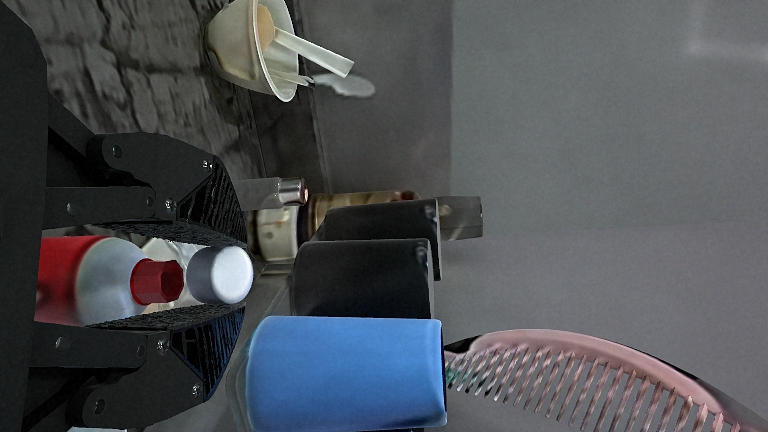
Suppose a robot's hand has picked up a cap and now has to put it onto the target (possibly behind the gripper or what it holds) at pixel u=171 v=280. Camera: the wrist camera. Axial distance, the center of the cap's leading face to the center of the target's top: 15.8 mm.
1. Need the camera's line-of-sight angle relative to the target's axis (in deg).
56°
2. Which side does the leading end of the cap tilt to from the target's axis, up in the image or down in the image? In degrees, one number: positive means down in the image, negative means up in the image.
-1
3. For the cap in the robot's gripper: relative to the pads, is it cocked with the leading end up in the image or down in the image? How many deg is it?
down, 1°
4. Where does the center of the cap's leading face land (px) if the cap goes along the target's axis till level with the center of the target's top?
(171, 276)
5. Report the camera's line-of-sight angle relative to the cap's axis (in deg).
43°
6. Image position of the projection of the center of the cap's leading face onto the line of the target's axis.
(207, 279)
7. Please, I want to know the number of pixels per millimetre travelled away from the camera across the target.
1.5
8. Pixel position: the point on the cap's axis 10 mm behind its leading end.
(225, 274)
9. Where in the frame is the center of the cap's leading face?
(207, 275)
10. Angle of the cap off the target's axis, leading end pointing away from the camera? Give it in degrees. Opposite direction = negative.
17
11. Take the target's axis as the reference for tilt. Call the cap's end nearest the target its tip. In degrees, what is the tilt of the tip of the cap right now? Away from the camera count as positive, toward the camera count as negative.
+17°
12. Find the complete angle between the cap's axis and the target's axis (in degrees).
17°
